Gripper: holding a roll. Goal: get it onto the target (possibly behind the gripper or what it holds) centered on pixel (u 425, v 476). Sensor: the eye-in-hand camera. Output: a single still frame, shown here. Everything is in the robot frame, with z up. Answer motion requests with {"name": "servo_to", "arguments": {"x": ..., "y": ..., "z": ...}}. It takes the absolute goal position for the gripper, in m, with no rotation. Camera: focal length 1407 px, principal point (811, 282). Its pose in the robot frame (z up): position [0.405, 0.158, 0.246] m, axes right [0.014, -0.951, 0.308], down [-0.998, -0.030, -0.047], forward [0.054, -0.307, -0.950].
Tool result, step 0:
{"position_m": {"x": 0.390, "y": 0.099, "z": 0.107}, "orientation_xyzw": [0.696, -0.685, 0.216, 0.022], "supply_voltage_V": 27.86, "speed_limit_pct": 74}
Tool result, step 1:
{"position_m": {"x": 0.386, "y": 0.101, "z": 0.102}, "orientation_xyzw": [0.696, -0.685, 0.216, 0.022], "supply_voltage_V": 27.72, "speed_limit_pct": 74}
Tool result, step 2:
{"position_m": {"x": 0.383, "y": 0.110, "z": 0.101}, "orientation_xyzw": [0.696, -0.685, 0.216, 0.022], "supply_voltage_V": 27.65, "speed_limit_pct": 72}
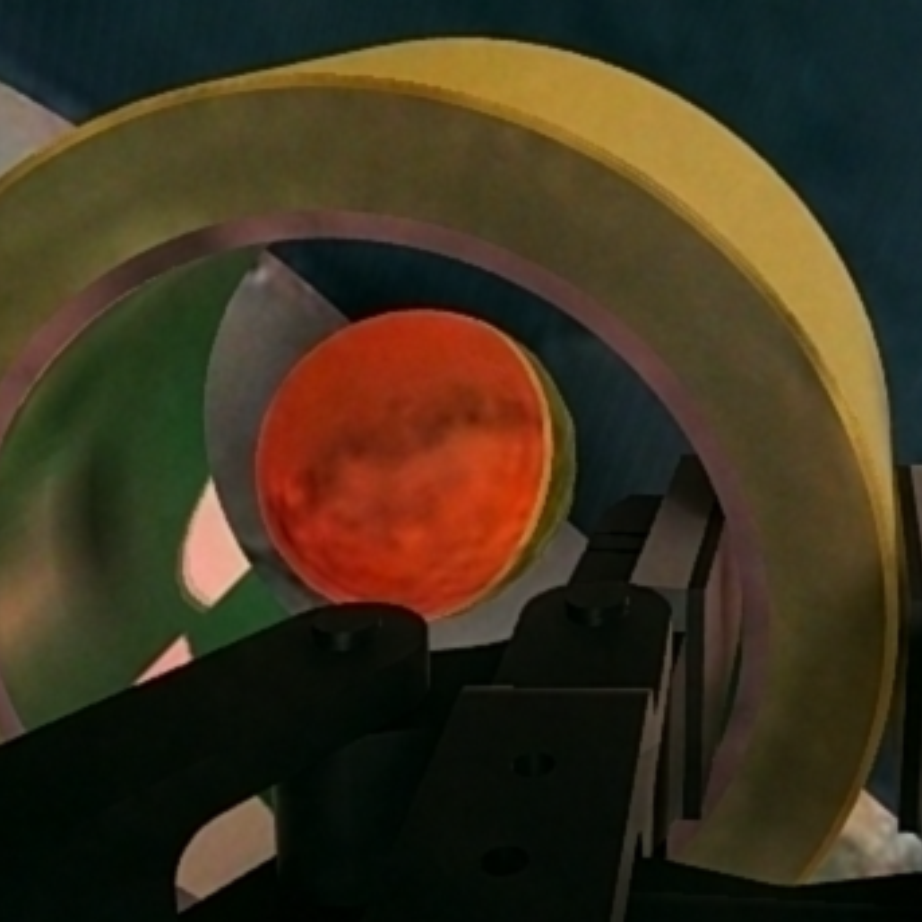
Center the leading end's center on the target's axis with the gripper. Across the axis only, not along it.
{"name": "servo_to", "arguments": {"x": 0.377, "y": 0.116, "z": 0.101}}
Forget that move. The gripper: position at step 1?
{"x": 0.386, "y": 0.101, "z": 0.102}
